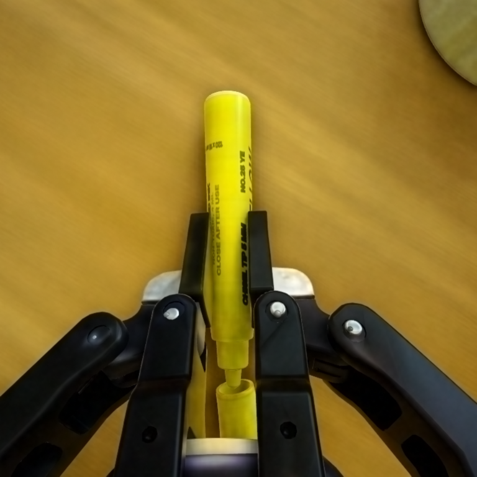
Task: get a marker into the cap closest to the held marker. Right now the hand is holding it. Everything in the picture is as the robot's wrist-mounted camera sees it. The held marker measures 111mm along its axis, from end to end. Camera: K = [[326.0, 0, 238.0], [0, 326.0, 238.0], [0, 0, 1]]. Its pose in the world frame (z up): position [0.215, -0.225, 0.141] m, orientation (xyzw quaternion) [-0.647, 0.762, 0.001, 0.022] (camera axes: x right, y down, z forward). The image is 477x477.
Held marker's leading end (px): (233, 389)
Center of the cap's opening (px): (234, 386)
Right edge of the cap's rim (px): (250, 383)
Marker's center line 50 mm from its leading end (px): (230, 255)
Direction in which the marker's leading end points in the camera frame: [0.02, 1.00, -0.07]
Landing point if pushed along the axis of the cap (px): (234, 396)
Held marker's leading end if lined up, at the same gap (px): (233, 380)
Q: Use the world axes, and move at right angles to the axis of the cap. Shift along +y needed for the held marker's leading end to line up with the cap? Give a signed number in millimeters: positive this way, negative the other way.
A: 0.4
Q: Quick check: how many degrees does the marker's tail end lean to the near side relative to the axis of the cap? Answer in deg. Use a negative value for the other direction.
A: -1.4
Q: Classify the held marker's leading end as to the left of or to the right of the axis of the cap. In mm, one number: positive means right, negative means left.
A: -0.6
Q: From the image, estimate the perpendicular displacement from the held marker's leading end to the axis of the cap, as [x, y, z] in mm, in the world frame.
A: [0.0, 0.4, -8.5]
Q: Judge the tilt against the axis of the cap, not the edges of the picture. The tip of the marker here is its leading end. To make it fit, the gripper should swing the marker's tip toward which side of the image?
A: Right
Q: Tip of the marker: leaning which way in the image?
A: Left
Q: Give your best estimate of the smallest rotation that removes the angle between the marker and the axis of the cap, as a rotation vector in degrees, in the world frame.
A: [0, -2, 8]
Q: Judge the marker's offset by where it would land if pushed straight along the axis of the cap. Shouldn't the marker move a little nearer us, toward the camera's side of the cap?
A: No
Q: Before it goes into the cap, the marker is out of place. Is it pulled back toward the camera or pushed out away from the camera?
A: Pulled back
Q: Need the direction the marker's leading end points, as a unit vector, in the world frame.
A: [-0.99, 0.14, 0.04]
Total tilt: 8.3 deg
